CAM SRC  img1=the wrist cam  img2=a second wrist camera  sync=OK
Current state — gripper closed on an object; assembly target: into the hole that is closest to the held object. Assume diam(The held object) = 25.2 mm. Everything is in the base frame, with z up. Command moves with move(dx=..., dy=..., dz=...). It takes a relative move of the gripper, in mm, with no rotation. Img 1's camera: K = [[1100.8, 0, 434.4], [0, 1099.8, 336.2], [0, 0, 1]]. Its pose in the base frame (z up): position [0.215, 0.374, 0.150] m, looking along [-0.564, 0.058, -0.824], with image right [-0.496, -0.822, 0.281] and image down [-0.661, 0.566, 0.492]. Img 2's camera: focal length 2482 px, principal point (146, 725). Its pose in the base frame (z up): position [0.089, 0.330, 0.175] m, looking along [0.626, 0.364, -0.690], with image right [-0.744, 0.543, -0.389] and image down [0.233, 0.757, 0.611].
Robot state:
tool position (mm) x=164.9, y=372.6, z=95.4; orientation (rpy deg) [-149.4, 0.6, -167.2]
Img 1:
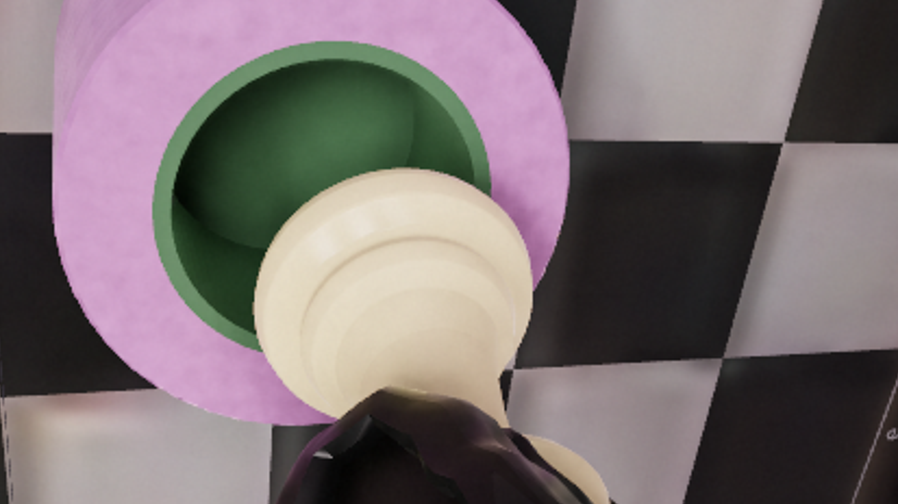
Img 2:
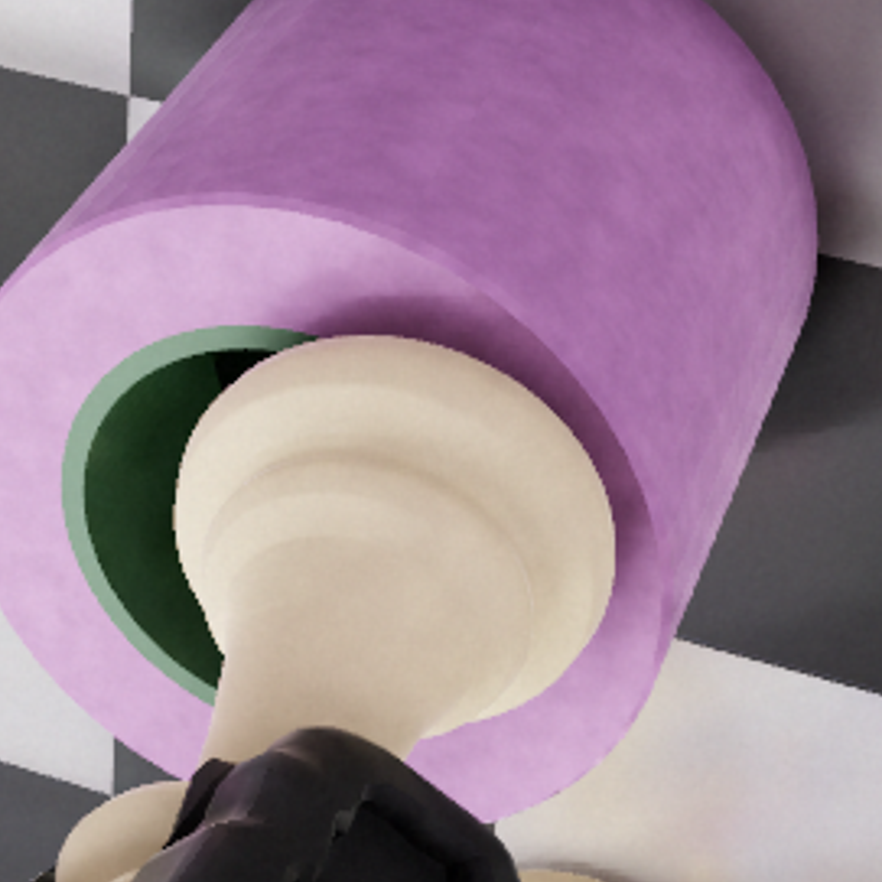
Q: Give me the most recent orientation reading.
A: [-149.4, 0.6, -167.2]

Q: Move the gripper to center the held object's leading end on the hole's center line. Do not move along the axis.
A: move(dx=9.1, dy=0.4, dz=0.0)
